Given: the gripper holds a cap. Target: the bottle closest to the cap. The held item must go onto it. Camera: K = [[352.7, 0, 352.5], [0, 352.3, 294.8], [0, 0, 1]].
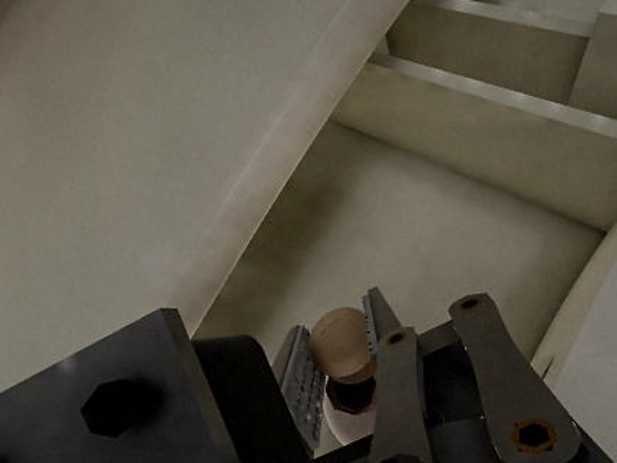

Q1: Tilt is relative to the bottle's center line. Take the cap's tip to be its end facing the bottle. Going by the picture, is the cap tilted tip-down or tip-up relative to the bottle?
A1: tip-down

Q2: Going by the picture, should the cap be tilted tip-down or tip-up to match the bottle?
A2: tip-up

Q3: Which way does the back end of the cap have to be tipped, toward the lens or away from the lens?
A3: Toward the lens
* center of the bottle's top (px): (350,386)
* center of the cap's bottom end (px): (353,350)
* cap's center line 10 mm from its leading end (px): (344,343)
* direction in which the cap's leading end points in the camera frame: [0.33, 0.41, 0.85]
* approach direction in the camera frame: [0.29, 0.29, 0.91]
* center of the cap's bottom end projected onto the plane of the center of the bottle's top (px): (358,352)
